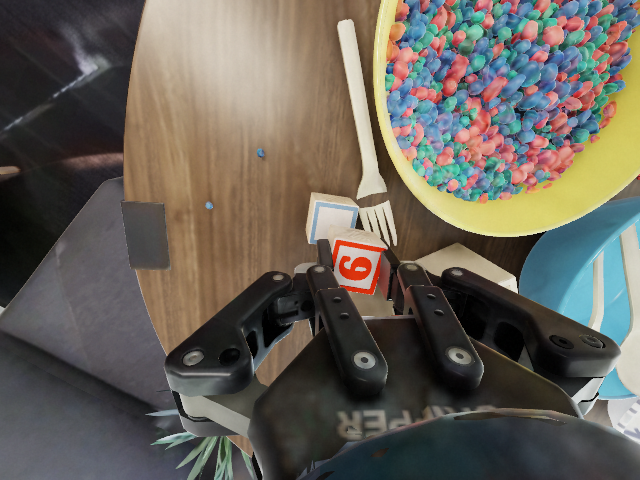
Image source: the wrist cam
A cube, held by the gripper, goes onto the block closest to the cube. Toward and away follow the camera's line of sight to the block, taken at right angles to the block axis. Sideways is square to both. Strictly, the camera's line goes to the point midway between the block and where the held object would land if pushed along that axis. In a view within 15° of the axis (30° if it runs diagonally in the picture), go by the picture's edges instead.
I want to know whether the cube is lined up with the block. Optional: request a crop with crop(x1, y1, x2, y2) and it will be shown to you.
crop(260, 180, 410, 330)
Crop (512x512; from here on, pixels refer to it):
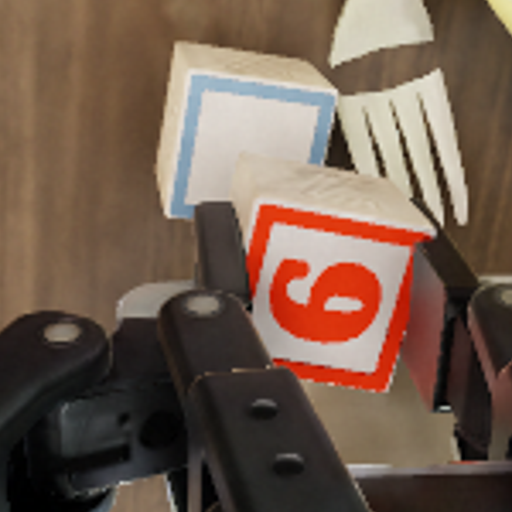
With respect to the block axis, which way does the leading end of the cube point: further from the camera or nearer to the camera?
further
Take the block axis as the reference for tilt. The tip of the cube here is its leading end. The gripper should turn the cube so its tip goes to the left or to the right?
So the tip goes to the left.
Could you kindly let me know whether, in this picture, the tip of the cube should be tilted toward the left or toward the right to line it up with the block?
The tip should be tilted toward the left.
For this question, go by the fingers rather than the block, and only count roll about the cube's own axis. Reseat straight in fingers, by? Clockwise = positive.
-12°
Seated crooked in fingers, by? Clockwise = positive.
+12°
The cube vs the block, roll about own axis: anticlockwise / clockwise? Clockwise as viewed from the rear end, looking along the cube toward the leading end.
clockwise
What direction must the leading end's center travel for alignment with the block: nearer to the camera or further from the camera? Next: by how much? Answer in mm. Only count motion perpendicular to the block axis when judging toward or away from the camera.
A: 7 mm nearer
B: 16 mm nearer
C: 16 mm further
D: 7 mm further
B
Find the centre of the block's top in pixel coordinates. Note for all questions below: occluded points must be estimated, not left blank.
(252, 156)
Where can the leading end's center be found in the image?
(297, 238)
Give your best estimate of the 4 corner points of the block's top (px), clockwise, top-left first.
(191, 73), (338, 94), (308, 233), (168, 217)
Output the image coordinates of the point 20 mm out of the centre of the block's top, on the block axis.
(271, 189)
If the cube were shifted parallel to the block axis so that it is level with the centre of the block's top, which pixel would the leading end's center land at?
(289, 224)
